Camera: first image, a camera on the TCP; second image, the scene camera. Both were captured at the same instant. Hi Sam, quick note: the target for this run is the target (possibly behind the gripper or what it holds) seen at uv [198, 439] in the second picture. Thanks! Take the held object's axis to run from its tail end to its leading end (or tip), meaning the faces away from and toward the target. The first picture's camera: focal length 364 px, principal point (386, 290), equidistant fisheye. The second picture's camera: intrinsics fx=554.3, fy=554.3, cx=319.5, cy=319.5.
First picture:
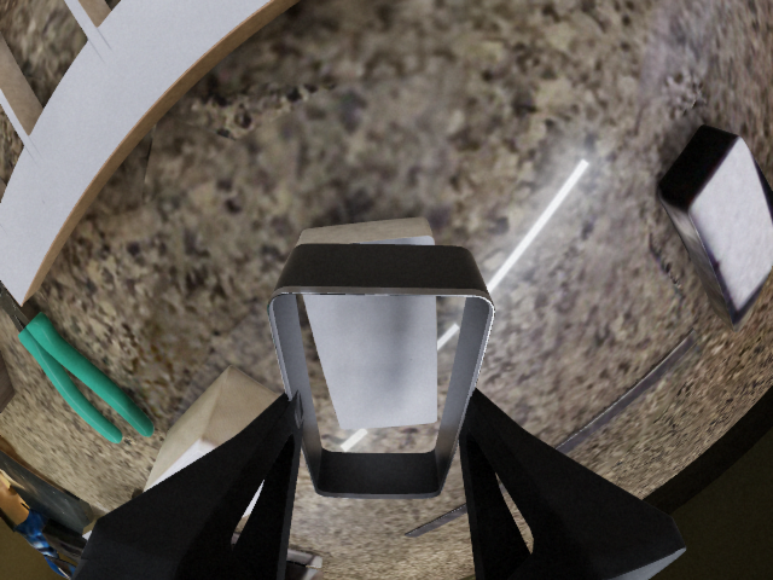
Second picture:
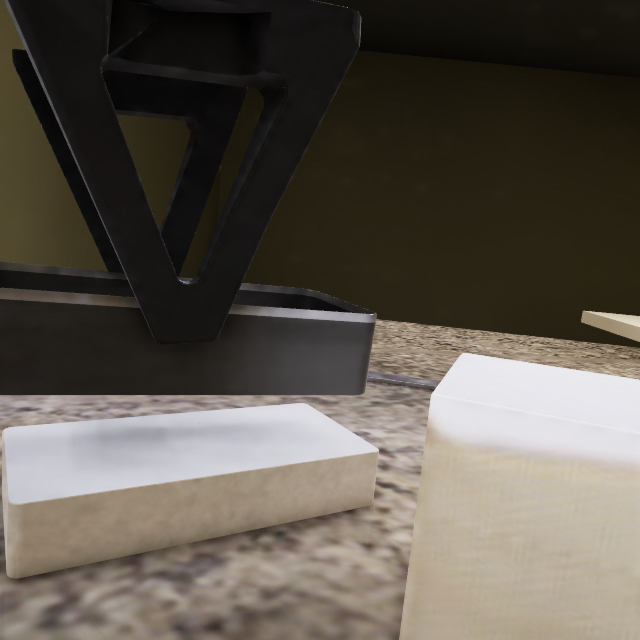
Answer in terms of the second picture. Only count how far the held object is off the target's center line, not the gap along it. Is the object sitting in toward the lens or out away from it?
in

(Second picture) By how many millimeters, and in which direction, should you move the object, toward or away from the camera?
1.3 mm away from the camera

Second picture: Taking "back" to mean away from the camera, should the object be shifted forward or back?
back

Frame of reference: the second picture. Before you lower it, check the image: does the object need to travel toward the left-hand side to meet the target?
No

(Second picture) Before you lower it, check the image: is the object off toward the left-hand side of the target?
Yes

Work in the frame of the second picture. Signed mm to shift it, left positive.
-8.6 mm

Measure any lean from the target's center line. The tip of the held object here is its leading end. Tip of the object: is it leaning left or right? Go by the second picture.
Left.

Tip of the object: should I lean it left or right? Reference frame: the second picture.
Right.
